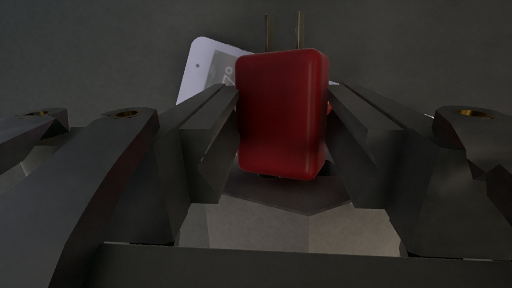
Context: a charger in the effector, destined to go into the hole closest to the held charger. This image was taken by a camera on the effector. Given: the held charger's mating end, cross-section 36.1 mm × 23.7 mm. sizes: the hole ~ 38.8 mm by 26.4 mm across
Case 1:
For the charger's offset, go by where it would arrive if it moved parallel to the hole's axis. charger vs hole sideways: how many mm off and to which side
6.9 mm, left
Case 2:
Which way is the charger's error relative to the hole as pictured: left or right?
Left
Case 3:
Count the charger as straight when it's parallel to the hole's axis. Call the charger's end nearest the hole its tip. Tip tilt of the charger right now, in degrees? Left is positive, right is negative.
+2°
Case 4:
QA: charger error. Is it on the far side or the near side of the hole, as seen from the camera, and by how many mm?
Near side, 13.7 mm
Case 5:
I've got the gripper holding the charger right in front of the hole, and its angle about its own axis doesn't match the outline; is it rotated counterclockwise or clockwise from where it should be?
It's rotated 24° clockwise from where it should be.
